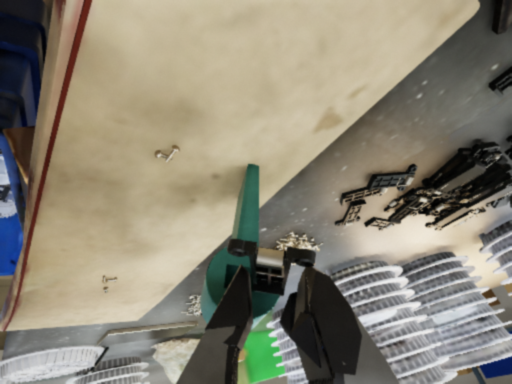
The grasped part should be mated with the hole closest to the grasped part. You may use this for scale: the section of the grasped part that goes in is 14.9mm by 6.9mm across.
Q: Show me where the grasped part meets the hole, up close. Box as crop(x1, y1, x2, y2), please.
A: crop(210, 180, 370, 340)
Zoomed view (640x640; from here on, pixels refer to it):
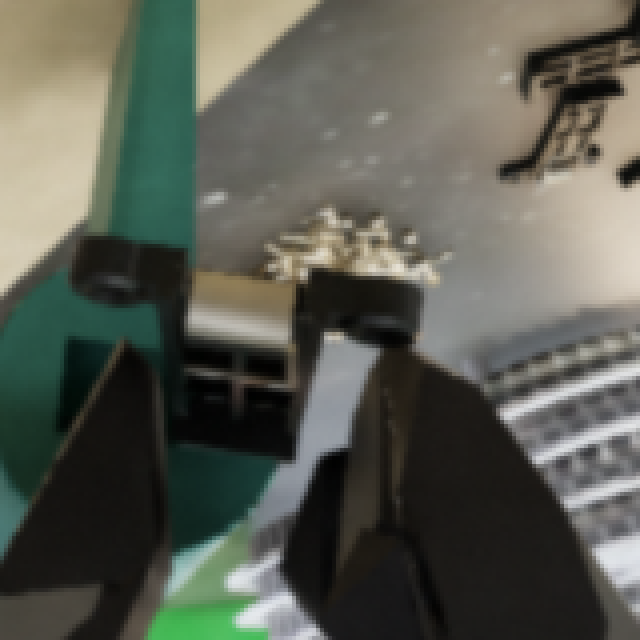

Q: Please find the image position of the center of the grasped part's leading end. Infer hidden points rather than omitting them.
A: (236, 425)

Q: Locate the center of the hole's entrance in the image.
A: (140, 393)

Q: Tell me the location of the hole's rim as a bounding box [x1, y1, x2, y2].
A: [55, 336, 219, 451]

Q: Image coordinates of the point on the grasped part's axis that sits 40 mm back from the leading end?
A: (240, 330)

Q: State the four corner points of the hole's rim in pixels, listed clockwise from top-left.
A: (66, 336), (219, 358), (216, 451), (55, 431)

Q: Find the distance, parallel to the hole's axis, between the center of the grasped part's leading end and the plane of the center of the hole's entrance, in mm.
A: 8.2 mm

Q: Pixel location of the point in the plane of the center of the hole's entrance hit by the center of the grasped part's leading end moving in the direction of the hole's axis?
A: (219, 447)

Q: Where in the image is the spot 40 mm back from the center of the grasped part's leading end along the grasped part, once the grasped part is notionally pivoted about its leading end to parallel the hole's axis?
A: (345, 284)

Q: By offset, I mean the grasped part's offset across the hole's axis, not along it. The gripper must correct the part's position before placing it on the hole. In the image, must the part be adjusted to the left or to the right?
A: To the left

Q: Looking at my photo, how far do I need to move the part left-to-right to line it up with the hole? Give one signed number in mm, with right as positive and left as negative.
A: -10.3 mm

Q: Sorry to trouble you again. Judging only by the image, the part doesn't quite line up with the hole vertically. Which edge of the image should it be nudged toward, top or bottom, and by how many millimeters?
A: Top, 6.1 mm

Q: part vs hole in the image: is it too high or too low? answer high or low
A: low

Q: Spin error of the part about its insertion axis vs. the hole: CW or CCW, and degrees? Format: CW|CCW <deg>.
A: CW 6

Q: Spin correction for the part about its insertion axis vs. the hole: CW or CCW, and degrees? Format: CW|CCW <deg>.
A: CCW 6

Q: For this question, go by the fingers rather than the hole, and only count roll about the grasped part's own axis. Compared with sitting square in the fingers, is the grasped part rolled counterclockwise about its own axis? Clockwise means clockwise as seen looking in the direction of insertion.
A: no

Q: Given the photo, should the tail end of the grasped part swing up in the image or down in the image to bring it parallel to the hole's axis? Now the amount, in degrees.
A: up, 7 deg

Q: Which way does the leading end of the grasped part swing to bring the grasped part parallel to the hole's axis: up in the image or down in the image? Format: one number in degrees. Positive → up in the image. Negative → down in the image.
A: -7

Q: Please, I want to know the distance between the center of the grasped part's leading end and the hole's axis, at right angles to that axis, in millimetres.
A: 12.0 mm
